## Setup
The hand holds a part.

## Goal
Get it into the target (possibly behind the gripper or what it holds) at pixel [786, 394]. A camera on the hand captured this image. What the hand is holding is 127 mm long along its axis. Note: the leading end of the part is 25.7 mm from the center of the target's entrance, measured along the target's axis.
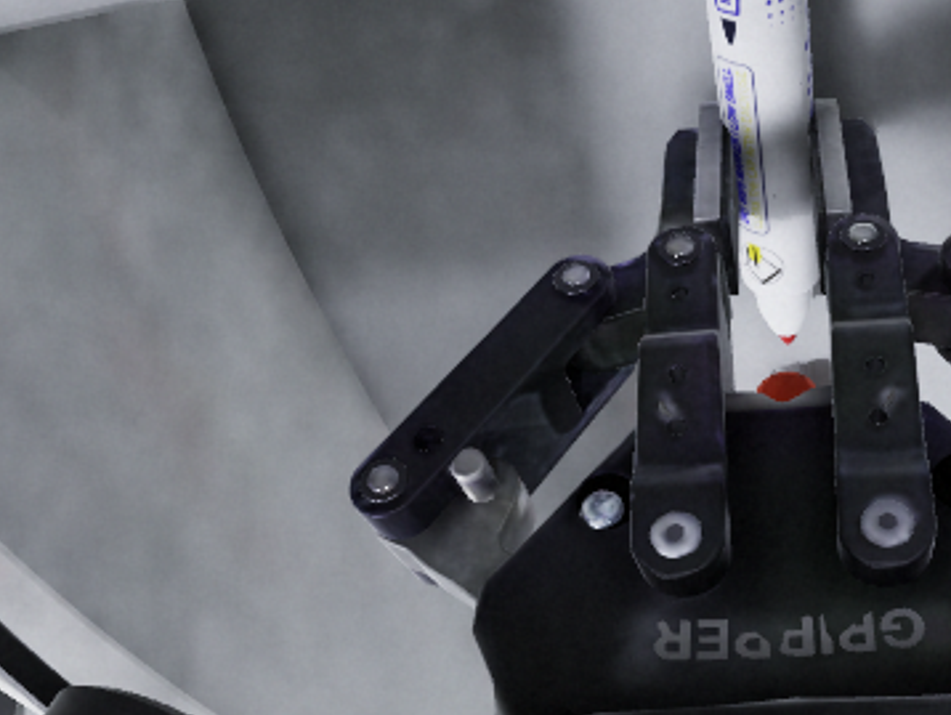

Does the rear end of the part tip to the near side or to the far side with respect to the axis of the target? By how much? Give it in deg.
near side, 1 degree
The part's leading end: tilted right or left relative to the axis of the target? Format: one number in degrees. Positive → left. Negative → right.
0
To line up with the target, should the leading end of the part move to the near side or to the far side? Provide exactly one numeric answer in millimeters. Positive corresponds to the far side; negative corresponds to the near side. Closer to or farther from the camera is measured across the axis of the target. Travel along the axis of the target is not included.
2.5
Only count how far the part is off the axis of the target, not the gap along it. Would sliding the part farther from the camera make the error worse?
No
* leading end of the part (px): (788, 343)
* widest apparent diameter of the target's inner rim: 53 px
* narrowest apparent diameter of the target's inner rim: 41 px
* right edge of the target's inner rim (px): (812, 392)
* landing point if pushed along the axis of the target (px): (793, 401)
